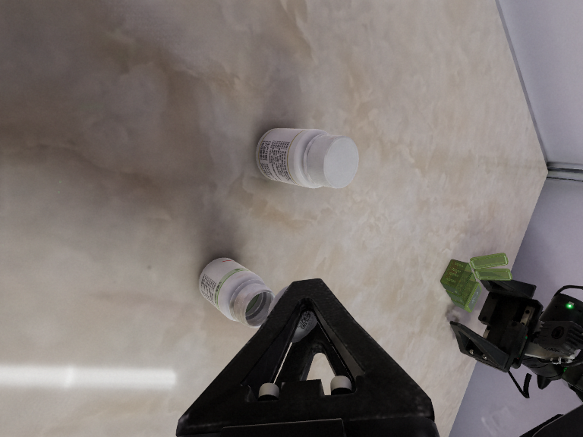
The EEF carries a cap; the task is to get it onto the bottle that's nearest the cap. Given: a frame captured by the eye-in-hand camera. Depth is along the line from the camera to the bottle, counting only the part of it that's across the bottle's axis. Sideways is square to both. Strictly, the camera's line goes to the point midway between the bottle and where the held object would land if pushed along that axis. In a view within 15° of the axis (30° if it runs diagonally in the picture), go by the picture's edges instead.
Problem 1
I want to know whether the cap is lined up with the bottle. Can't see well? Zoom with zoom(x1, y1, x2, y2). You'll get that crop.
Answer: zoom(200, 250, 320, 370)
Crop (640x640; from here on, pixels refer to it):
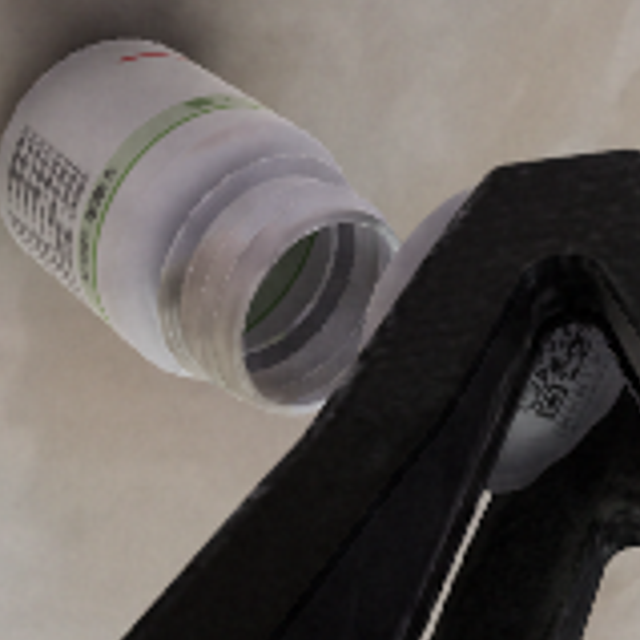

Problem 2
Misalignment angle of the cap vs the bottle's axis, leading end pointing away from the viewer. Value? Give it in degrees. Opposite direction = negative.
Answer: -3.8

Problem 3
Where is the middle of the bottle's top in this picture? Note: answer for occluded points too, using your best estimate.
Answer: (324, 315)

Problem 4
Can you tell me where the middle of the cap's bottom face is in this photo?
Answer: (466, 306)

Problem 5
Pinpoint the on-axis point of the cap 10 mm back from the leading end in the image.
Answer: (540, 356)

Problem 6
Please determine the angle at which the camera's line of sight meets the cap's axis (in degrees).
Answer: 52.3°

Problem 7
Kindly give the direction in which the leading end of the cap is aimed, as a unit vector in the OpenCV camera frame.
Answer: [-0.67, -0.26, 0.70]

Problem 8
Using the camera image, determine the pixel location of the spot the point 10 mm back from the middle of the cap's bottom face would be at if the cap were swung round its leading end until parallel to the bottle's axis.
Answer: (536, 353)

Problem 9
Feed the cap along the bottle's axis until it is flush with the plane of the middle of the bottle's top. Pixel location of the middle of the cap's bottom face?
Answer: (352, 230)
